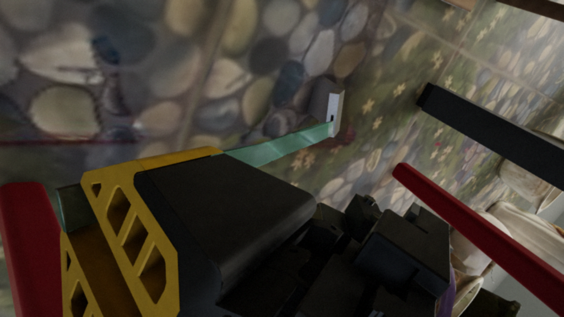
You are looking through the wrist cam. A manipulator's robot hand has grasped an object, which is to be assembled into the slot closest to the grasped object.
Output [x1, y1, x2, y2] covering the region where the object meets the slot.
[290, 90, 390, 190]
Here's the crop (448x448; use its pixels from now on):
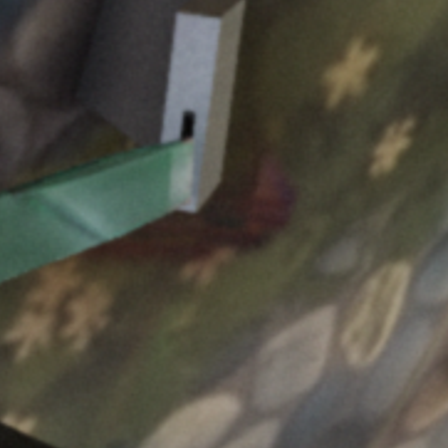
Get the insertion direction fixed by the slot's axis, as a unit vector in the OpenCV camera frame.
[0.32, -0.30, 0.90]
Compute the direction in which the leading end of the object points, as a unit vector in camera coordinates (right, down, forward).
[0.40, -0.16, 0.90]
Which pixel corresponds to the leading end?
[189, 170]
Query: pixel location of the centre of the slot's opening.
[184, 151]
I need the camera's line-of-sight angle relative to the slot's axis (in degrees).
17°
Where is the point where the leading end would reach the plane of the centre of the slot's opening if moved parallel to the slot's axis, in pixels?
[190, 169]
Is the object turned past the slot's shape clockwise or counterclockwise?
counterclockwise
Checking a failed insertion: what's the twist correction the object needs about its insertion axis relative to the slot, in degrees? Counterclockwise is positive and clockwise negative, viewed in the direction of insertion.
-6°
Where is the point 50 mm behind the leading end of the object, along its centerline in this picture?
[119, 192]
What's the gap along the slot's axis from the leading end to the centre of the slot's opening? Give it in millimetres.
1.3 mm
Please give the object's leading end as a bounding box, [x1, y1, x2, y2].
[184, 137, 195, 204]
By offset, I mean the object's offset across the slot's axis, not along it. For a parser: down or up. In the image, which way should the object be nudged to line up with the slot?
up
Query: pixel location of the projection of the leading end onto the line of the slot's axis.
[183, 152]
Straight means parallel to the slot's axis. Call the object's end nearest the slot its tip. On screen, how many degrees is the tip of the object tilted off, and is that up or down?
8°, down
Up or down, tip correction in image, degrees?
Up 8°
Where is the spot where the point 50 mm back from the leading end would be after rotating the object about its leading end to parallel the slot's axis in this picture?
[138, 229]
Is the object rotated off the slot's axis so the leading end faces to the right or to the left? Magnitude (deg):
right, 5°
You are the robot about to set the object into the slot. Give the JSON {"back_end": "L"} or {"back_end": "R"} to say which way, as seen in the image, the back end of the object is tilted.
{"back_end": "L"}
